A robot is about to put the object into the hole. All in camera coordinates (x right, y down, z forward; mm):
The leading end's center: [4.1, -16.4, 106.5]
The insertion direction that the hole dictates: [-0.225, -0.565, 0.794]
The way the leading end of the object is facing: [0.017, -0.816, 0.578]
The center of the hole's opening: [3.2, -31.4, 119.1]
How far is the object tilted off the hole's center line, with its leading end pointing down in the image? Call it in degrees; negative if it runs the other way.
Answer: -19
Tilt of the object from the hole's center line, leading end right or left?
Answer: right
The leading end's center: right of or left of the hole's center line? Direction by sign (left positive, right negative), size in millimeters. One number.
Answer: 3.4
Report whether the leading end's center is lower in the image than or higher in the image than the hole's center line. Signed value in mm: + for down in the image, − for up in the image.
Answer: 4.8
